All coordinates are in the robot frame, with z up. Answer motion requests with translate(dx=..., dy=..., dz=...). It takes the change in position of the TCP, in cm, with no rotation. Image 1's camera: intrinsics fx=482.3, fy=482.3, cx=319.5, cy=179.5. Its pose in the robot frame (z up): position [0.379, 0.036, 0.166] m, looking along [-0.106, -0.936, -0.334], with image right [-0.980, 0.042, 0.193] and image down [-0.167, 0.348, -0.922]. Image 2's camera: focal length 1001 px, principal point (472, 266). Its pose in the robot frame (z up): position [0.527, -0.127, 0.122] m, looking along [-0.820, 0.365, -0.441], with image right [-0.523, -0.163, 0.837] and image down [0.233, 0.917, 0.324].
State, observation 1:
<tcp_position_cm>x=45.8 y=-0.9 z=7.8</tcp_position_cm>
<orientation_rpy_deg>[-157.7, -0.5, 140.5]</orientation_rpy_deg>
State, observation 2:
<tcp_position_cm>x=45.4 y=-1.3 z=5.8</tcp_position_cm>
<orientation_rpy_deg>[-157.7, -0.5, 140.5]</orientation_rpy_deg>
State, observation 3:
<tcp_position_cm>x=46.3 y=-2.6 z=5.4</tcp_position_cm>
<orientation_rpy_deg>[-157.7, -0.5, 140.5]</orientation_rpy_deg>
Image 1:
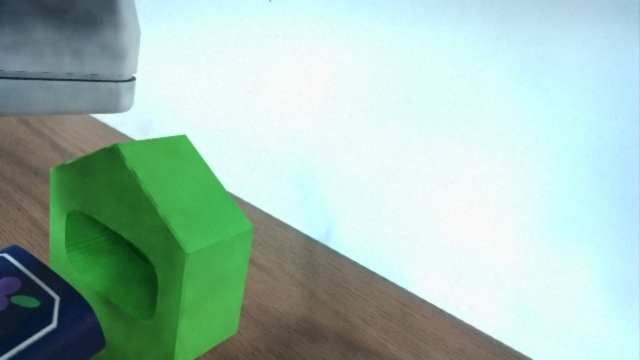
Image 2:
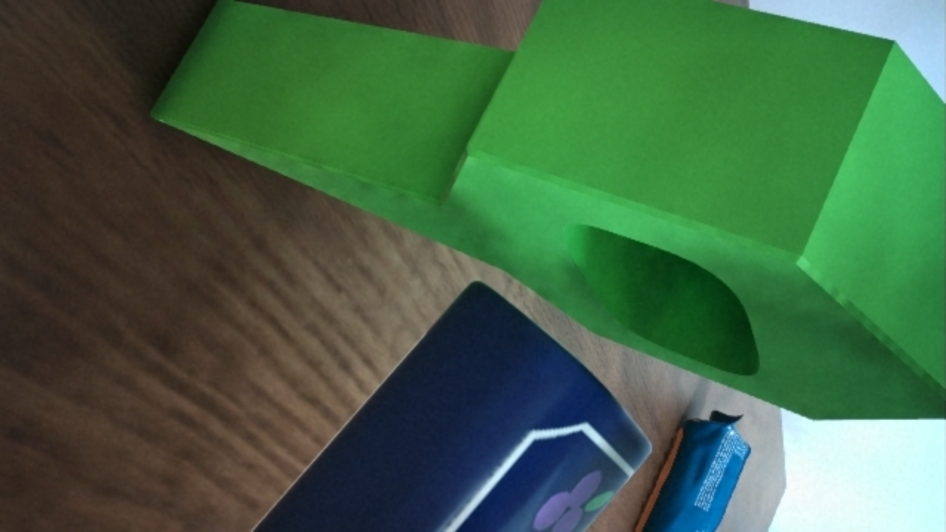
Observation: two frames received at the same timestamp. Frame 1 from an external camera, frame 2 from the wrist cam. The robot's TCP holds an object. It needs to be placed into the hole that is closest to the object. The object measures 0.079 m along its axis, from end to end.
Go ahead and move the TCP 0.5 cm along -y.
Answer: translate(dx=0.0, dy=-0.5, dz=0.0)
